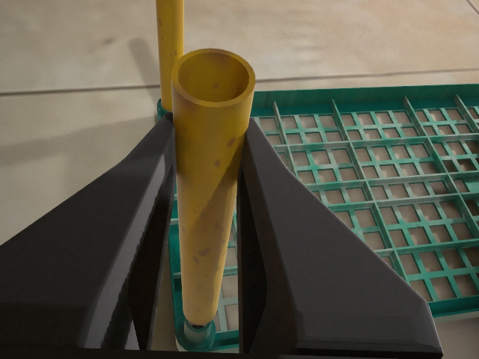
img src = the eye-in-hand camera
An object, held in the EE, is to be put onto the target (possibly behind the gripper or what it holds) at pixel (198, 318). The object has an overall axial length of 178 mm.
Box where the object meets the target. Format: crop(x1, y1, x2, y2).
crop(160, 259, 260, 359)
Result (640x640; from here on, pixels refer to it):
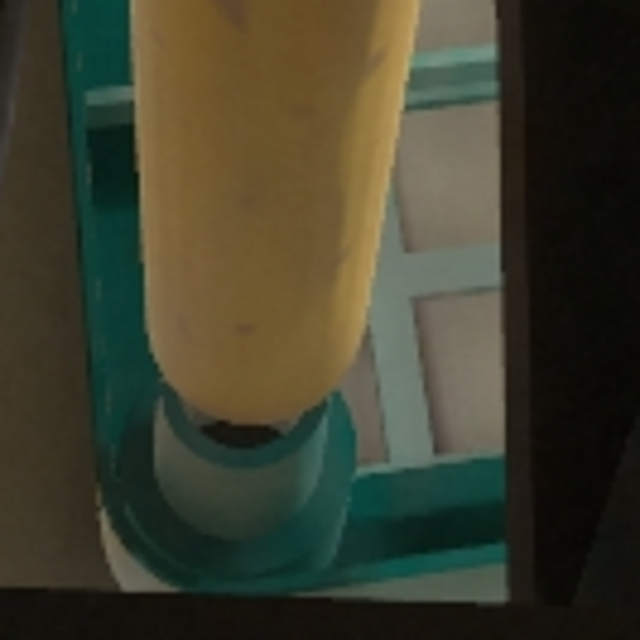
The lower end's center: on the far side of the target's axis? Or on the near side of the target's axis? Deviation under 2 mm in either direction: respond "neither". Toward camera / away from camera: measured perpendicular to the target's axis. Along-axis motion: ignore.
far side
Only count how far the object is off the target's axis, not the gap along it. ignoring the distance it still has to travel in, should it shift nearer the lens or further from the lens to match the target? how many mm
nearer the lens, 4.7 mm
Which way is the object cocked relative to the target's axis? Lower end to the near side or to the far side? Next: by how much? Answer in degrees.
2 degrees to the far side
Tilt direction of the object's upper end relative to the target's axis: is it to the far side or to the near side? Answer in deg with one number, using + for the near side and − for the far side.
2
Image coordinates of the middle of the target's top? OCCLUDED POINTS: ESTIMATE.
(245, 382)
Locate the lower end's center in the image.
(256, 314)
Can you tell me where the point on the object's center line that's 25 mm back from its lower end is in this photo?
(261, 224)
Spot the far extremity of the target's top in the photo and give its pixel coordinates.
(253, 298)
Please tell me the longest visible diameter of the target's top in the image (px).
174
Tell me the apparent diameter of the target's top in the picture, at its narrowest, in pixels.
167
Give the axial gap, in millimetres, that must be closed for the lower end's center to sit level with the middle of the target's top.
4.9 mm
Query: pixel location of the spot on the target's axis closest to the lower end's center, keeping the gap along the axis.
(247, 365)
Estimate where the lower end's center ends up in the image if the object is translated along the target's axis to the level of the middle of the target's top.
(254, 332)
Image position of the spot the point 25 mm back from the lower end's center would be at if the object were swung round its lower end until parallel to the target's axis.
(266, 215)
